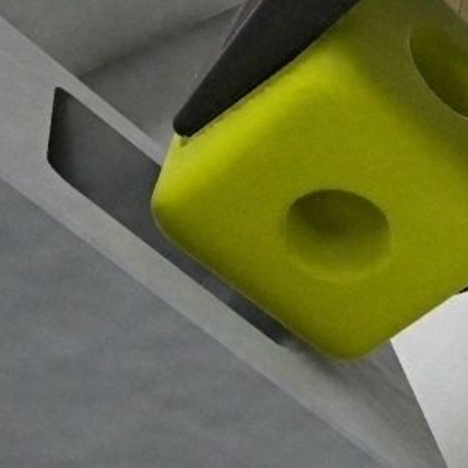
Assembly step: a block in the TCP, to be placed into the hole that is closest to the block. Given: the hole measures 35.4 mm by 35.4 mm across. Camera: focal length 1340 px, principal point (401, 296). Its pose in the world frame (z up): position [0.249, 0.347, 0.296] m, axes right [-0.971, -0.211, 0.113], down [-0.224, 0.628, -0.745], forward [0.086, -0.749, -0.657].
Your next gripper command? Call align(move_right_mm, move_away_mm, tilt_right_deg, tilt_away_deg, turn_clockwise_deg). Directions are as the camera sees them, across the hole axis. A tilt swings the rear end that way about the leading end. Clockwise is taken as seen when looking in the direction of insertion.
align(-9.6, -6.4, -6, 23, 1)
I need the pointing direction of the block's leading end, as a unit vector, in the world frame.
[0.61, 0.07, -0.79]
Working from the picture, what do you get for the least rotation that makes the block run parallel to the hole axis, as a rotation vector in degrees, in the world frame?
[19, 2, 15]
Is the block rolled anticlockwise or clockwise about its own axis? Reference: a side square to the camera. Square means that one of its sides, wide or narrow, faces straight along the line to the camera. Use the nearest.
Anticlockwise
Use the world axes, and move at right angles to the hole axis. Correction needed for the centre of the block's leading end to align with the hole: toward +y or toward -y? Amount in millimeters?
+y, 4 mm
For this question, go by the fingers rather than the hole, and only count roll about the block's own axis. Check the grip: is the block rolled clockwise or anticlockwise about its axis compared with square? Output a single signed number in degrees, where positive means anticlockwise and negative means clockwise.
1.5
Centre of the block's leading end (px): (264, 221)
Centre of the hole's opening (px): (167, 211)
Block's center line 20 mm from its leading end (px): (372, 134)
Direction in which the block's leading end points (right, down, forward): [-0.70, 0.49, 0.52]
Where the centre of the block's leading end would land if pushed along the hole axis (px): (233, 255)
